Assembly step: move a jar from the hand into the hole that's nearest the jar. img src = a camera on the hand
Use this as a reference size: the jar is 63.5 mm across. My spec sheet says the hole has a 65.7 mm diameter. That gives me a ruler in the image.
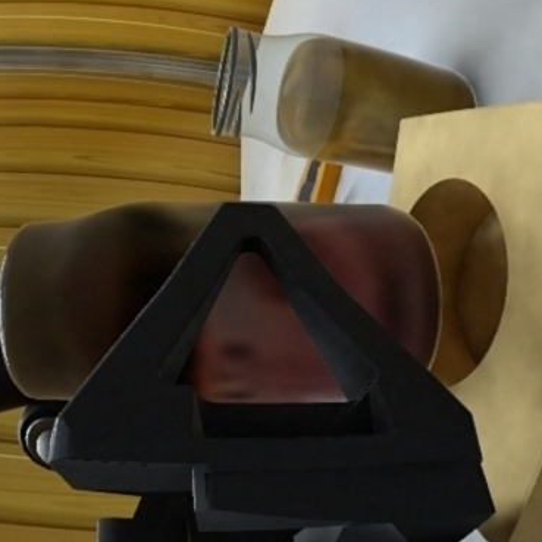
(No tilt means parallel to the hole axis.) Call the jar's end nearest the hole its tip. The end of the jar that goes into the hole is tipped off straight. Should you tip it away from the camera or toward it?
away

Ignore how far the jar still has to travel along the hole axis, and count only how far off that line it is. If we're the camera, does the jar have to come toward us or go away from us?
toward us

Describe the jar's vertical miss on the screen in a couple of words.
Too far down

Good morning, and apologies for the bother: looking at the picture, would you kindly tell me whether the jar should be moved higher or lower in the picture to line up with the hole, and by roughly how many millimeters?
Higher, by 8 mm

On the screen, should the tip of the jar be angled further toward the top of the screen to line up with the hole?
No
